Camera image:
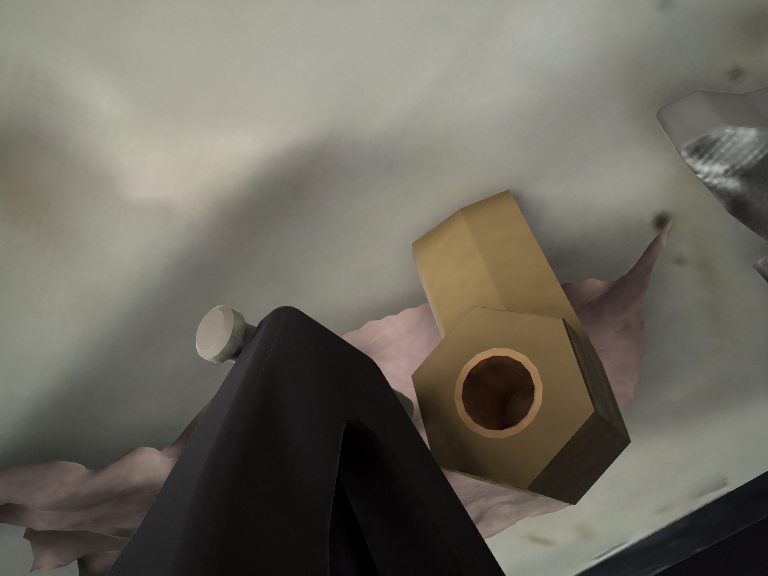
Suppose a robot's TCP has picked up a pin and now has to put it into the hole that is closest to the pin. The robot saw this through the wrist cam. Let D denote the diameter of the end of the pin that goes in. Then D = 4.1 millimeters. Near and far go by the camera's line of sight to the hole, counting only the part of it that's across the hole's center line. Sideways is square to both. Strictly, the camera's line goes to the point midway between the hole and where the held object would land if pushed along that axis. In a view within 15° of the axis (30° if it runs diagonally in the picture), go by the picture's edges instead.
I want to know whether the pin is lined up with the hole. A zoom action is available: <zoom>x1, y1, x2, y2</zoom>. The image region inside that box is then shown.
<zoom>320, 160, 690, 530</zoom>
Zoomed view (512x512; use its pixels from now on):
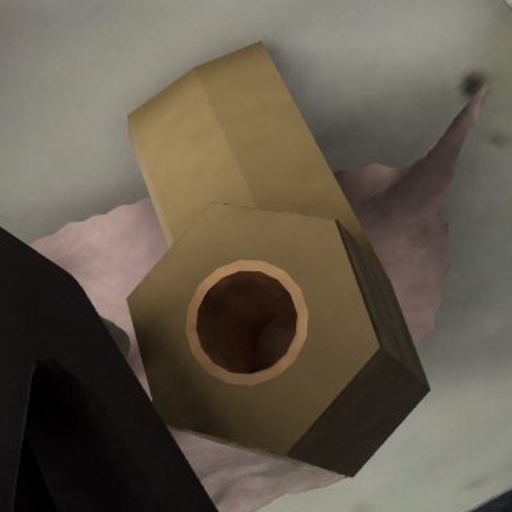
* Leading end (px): x=114, y=348
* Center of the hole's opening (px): x=245, y=321
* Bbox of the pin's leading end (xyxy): [96, 326, 132, 371]
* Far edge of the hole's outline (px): x=201, y=300
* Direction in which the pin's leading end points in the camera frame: [0.64, 0.37, 0.67]
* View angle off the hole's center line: 20°
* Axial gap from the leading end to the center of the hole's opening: 3 mm
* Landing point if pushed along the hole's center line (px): x=127, y=354
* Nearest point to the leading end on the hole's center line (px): x=235, y=314

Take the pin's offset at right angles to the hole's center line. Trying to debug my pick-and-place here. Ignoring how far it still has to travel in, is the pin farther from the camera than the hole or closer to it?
Farther

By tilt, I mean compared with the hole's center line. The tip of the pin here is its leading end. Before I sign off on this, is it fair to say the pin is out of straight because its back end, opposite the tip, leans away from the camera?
Yes

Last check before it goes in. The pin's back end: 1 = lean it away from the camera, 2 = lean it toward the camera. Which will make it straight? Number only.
2
